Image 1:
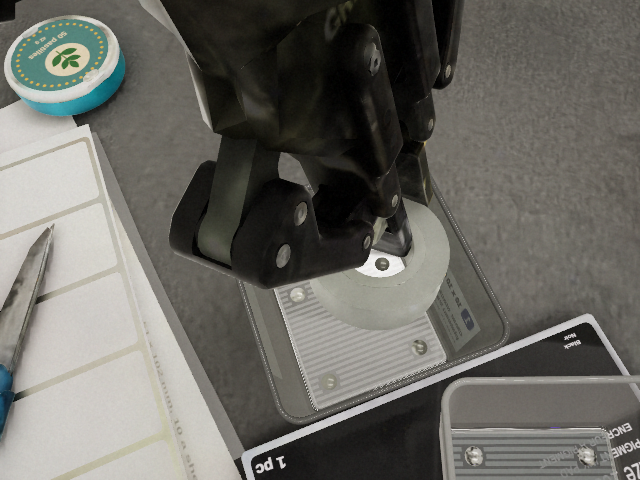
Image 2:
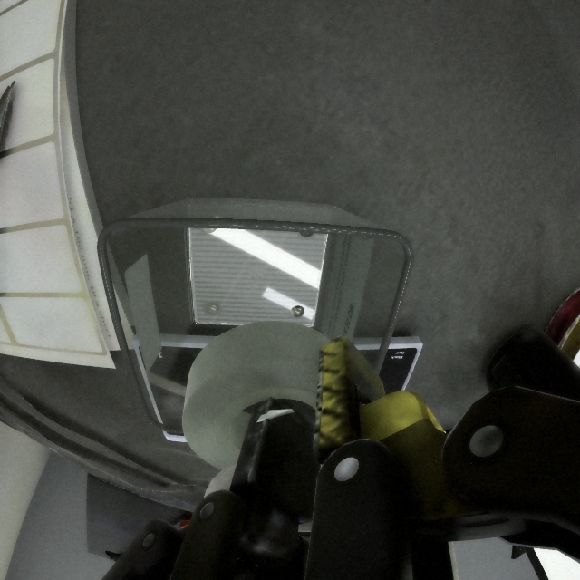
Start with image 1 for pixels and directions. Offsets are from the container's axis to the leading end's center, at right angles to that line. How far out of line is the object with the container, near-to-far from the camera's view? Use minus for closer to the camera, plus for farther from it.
-1.2 mm
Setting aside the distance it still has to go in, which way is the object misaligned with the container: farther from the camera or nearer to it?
Nearer
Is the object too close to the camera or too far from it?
Too close
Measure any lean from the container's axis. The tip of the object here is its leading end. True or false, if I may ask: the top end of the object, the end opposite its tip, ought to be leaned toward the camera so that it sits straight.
True
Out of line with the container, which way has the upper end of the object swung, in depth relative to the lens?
Away from the lens
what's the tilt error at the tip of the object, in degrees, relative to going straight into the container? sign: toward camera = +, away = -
+7°
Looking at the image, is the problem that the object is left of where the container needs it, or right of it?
It's right of it.
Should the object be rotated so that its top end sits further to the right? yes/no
no
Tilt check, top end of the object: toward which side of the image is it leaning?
Right
